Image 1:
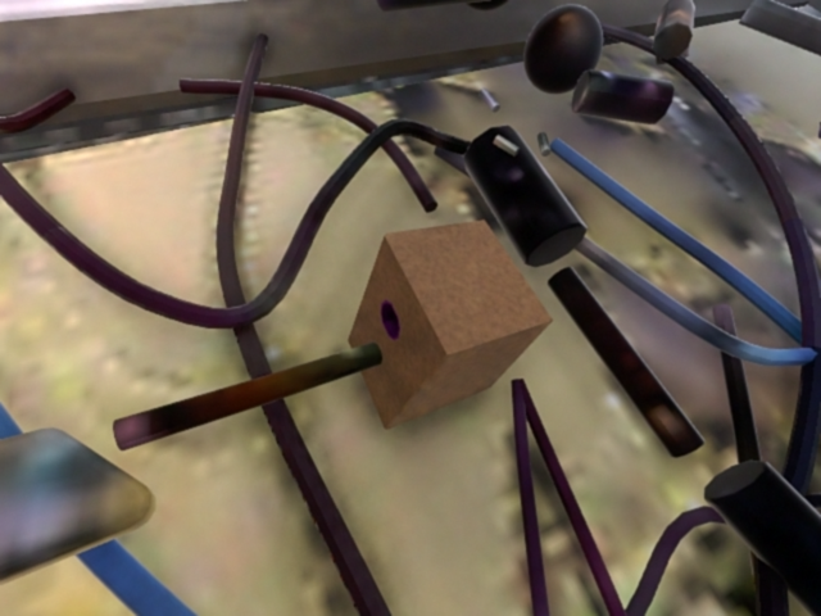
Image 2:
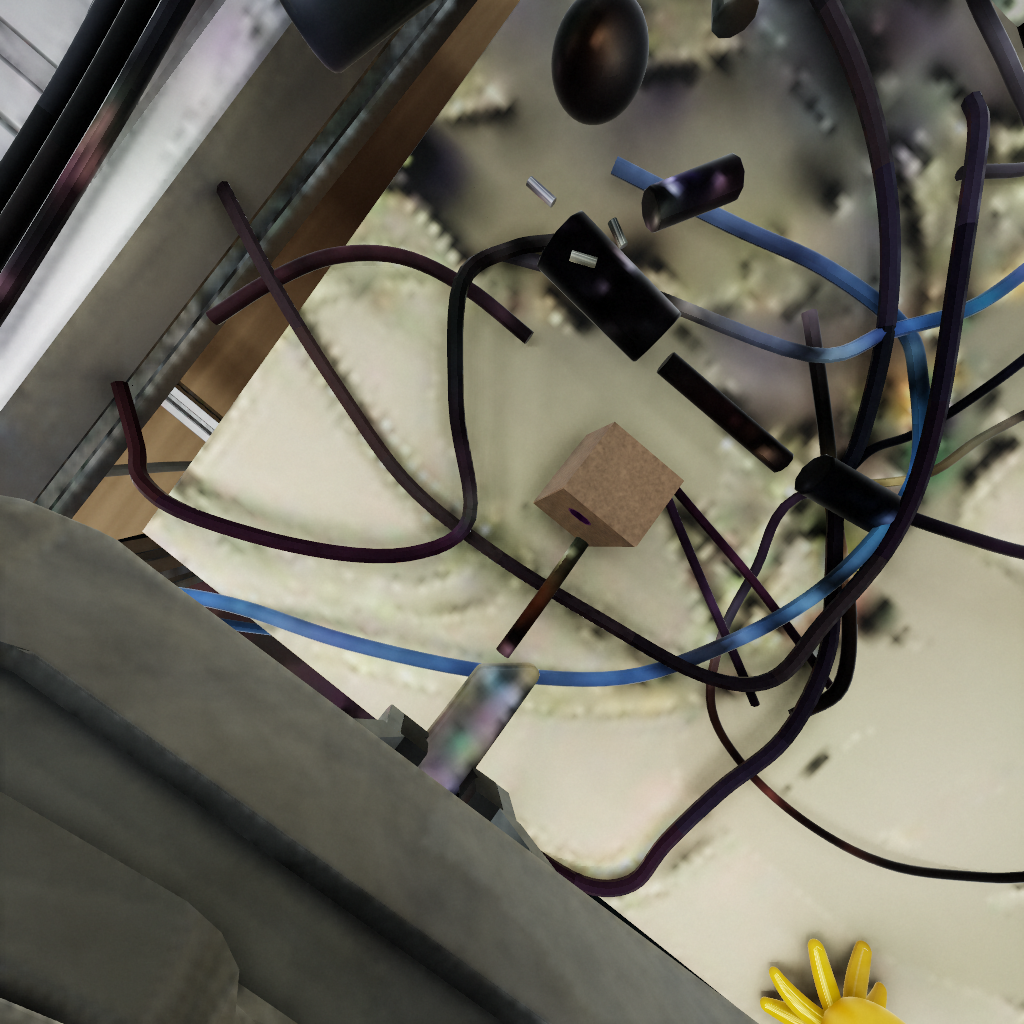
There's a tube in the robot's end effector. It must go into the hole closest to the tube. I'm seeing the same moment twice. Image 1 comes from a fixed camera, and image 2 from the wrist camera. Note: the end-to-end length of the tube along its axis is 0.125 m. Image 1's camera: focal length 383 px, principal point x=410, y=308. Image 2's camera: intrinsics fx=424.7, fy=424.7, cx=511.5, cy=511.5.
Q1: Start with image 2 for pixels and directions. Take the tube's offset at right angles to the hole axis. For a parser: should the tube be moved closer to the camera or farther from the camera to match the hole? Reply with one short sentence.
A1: It should be moved closer to the camera.
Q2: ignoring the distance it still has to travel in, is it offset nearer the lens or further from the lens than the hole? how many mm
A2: further from the lens, 2.7 mm
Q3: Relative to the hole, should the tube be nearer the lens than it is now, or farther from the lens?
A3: Nearer
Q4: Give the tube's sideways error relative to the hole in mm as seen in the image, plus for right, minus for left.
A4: +5.8 mm
